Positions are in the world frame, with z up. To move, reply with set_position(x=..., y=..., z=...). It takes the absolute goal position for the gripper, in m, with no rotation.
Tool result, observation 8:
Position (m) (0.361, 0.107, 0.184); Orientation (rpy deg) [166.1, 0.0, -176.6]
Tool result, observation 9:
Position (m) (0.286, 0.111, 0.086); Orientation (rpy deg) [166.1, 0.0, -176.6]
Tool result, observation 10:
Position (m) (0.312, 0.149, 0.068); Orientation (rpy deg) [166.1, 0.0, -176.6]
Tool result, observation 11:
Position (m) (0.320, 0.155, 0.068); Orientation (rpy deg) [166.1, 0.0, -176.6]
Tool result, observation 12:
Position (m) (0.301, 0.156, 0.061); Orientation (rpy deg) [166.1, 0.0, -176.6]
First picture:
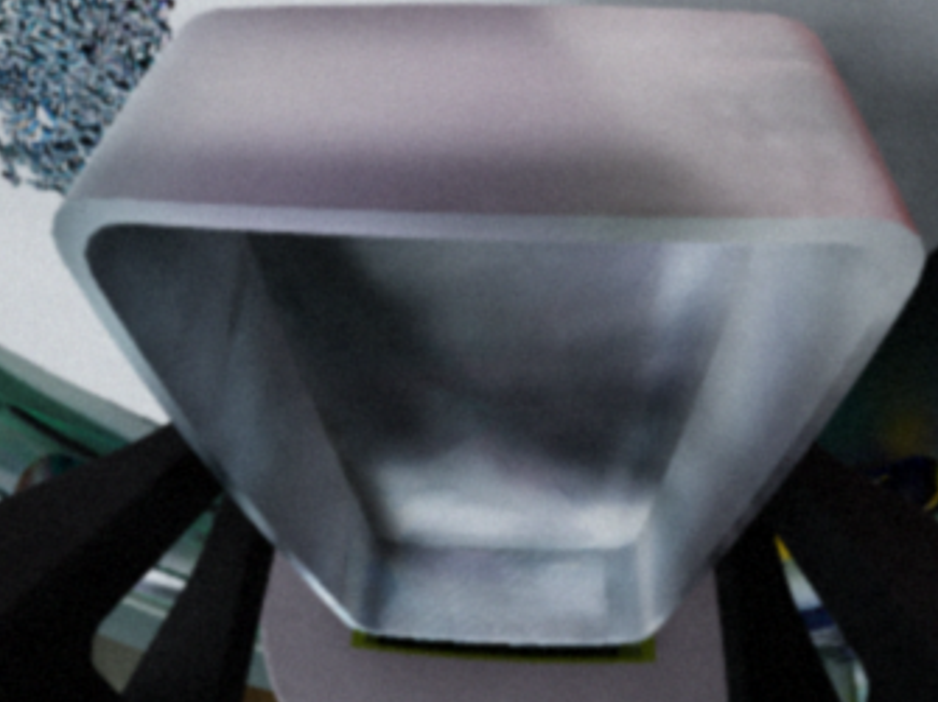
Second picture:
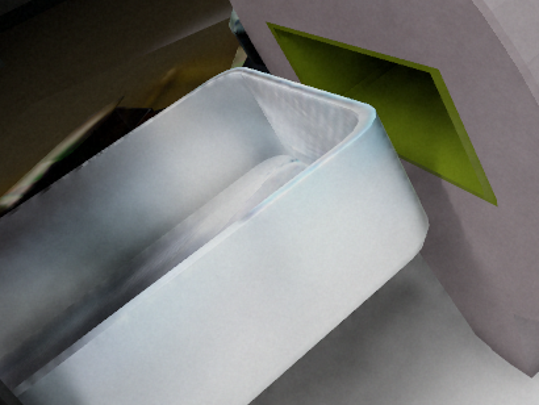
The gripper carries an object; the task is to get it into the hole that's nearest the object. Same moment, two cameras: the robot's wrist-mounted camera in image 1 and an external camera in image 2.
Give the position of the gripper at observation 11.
(0.320, 0.155, 0.068)
